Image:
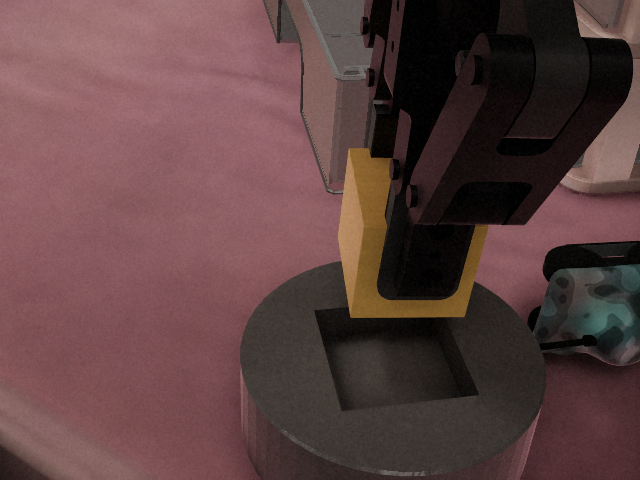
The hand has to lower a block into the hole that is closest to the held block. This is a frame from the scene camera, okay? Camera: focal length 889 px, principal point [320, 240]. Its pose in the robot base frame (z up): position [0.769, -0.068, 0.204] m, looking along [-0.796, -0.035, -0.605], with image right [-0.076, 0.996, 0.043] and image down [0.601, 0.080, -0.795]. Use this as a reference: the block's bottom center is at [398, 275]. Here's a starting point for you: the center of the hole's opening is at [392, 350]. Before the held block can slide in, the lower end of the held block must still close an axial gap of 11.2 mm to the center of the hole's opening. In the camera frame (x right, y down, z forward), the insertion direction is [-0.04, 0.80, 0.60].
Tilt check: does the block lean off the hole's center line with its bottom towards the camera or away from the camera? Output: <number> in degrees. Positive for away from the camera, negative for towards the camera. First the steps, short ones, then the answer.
If it were straight, the block would be seen about 51° from end-on
It's seen about 48° from end-on
Its tail end leans 51 - 48 = 3° towards the camera, so its bottom points away from the camera
Answer: 3

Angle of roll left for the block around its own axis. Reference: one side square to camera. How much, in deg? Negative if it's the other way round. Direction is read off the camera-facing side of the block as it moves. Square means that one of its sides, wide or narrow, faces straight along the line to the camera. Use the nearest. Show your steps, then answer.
Across its bottom, its midline runs from [343, 275] to [452, 275]
Square to the camera, that would run from [344, 265] to [453, 286]
So it's rolled about 16° right
Answer: -16

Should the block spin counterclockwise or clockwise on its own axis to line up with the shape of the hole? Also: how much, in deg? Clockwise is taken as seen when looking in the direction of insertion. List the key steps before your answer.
Across its bottom, its midline runs from [343, 275] to [452, 275]
Matched to the hole, that would run from [344, 279] to [451, 271]
So it's rolled about 6° clockwise
Answer: counterclockwise, 6 deg

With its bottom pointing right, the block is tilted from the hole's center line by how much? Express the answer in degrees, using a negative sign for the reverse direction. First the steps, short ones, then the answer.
Bottom at [398, 275]
10 mm back along its center line: [403, 250]
If it were straight, that would be at [401, 248]
The difference has a component of 1.7 px right
At about 3.52 px/mm, that's 1.7 / 3.52 = 0.5 mm
Its tail end leans asin(0.5 / 10) = 3° that way, so its bottom points left
Answer: -3

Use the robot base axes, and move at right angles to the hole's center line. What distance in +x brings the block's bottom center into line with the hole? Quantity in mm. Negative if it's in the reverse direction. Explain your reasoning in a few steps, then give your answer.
Move right ≈ 1.0 mm, along [0.08, 1.00, 0.00]
Move away from the camera ≈ -19.8 mm, along [-1.00, 0.08, 0.00]
x: 1.0 × 0.08 + -19.8 × -1.0 = 19.9 mm
Answer: 19.9

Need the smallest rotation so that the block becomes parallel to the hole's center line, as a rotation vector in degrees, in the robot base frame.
[2, -3, 0]

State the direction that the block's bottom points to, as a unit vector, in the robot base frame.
[-0.06, -0.04, -1.00]

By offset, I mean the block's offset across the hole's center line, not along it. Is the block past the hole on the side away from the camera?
Yes

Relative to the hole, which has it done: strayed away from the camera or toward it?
away

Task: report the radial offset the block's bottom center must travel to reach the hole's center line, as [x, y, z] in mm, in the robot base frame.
[19.8, -0.5, 0.0]

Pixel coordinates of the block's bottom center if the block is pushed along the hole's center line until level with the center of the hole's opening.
[394, 304]
